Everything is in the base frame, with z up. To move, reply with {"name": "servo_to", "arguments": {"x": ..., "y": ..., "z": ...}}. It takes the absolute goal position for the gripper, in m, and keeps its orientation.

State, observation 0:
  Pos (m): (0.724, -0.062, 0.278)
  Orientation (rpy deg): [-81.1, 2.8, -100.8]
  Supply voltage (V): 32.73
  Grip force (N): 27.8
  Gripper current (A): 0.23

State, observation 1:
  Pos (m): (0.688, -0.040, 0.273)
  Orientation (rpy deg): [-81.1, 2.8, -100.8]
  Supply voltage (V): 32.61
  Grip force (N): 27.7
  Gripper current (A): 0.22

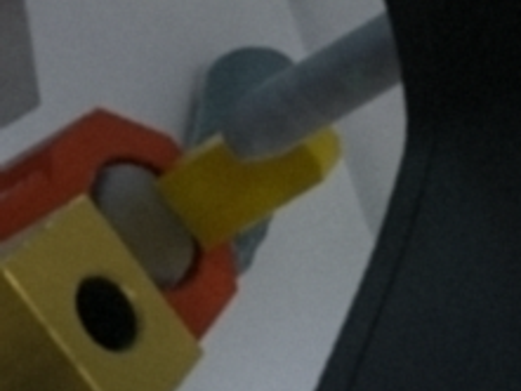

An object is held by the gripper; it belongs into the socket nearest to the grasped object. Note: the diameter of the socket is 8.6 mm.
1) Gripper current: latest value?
0.22 A
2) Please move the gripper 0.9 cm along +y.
{"name": "servo_to", "arguments": {"x": 0.688, "y": -0.031, "z": 0.273}}
